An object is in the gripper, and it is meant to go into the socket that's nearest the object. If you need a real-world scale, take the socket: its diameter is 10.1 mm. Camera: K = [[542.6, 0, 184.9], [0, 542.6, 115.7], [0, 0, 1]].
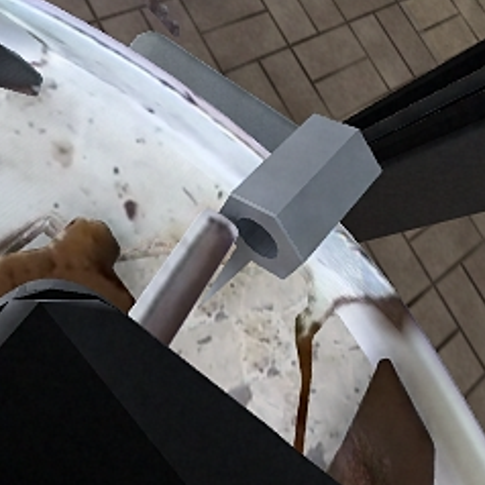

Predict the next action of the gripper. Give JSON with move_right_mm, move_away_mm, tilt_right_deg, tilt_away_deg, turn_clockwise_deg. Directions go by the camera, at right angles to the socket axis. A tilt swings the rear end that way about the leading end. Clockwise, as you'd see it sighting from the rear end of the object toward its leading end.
{"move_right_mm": 7.2, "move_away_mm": -2.5, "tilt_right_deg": -11, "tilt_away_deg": -12, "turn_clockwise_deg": 0}
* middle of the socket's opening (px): [256, 238]
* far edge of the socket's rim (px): [248, 246]
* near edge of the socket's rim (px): [266, 230]
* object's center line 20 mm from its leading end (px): [162, 308]
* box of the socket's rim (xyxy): [237, 217, 278, 258]
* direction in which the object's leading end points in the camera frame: [0.57, -0.75, 0.35]
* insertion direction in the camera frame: [0.68, -0.54, 0.50]
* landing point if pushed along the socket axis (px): [226, 215]
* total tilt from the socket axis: 16°
